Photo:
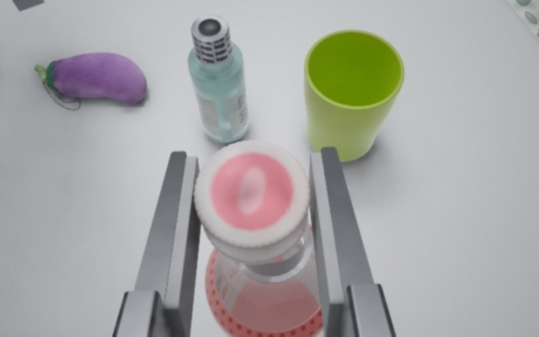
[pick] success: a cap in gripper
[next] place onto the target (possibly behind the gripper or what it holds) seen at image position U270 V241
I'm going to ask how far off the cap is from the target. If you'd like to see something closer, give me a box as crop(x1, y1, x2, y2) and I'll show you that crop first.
crop(140, 57, 420, 337)
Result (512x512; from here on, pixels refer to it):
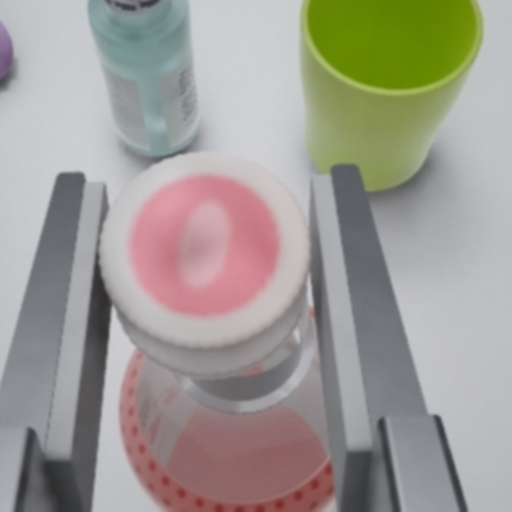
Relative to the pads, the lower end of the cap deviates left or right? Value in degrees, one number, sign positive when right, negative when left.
0
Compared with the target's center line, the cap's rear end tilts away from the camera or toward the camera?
toward
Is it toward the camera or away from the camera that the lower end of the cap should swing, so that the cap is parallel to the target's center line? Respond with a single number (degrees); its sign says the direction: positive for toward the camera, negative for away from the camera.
4
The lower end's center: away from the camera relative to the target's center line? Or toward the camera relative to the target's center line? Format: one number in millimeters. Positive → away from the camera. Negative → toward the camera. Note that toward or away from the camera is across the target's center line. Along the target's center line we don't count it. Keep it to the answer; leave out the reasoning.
-5.1
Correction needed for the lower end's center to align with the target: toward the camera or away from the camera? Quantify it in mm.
away, 5.1 mm
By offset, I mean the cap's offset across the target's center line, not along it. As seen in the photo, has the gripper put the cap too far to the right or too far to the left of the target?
It has put it too far to the left.
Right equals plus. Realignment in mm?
4.5 mm
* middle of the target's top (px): [239, 336]
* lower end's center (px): [209, 283]
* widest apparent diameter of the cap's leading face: 194 px
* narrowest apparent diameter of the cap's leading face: 185 px
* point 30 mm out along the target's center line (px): [237, 280]
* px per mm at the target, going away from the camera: 4.8
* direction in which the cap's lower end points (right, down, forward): [0.01, 0.39, 0.92]
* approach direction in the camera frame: [0.01, 0.45, 0.89]
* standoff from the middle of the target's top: 42.2 mm
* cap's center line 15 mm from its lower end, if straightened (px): [205, 244]
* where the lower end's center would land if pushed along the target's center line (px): [218, 362]
